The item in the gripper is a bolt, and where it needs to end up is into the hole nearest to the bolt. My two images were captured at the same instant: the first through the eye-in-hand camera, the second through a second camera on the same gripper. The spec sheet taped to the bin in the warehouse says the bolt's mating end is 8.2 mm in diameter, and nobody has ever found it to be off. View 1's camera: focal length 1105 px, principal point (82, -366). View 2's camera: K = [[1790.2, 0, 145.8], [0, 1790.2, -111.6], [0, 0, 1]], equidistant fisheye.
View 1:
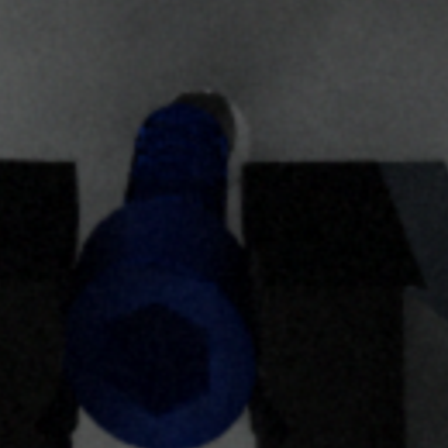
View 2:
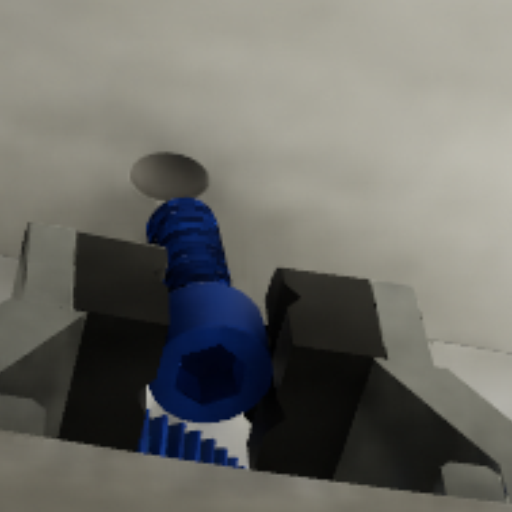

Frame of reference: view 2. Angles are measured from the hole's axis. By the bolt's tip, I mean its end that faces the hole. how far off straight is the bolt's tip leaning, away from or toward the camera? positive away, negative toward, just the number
+21°
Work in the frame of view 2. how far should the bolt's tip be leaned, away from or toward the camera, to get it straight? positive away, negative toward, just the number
-21°
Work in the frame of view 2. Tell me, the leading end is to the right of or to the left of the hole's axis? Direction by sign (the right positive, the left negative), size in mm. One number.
2.1
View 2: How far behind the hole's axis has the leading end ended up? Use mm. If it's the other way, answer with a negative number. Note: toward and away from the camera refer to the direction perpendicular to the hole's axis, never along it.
0.6
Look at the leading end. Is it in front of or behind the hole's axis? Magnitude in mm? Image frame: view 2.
0.6 mm behind
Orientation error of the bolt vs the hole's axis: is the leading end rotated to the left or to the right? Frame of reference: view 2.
Left
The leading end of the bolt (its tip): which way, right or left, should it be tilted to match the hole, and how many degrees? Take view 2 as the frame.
Right, 9°
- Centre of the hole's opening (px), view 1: (202, 142)
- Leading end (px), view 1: (182, 145)
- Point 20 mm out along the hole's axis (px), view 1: (218, 166)
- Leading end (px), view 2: (182, 227)
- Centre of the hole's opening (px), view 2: (169, 178)
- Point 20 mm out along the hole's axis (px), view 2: (152, 320)
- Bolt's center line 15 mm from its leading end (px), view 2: (196, 303)
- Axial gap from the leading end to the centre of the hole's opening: 6.5 mm
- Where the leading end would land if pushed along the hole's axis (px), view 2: (186, 183)
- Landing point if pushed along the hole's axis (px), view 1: (179, 139)
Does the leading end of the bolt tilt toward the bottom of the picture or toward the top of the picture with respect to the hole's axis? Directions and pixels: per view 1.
Up
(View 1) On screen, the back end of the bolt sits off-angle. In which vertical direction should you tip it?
Up
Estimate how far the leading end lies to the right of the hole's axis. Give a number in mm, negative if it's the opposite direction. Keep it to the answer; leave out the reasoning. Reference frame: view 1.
-2.2
